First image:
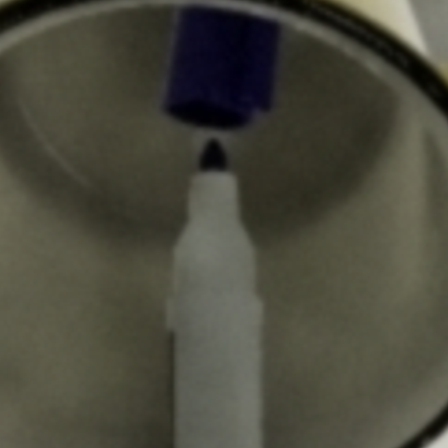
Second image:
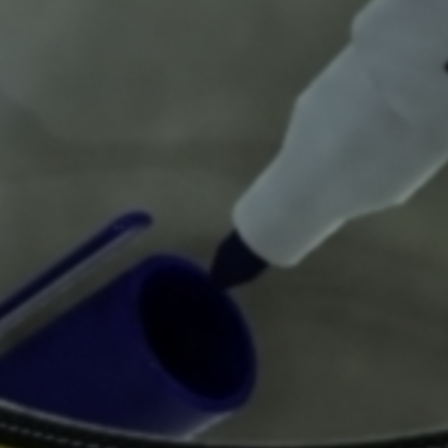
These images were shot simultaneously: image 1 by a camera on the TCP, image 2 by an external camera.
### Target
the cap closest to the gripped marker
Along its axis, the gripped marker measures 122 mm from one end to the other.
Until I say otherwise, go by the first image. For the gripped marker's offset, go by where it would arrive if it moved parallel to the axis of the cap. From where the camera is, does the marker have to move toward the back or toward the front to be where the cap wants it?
back
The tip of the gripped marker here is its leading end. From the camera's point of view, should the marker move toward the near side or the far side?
Toward the far side.
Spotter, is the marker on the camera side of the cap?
Yes
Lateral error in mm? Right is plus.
1.5 mm
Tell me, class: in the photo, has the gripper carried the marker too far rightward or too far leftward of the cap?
It has carried it too far rightward.
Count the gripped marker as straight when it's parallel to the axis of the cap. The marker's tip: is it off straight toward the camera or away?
Away, by 7°.
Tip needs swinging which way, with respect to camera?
Toward the camera.
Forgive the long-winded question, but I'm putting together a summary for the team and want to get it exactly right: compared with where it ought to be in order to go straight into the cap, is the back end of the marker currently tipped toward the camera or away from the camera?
Toward
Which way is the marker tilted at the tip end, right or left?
Left
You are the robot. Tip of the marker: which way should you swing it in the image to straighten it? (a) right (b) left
a
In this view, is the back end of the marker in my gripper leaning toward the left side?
No
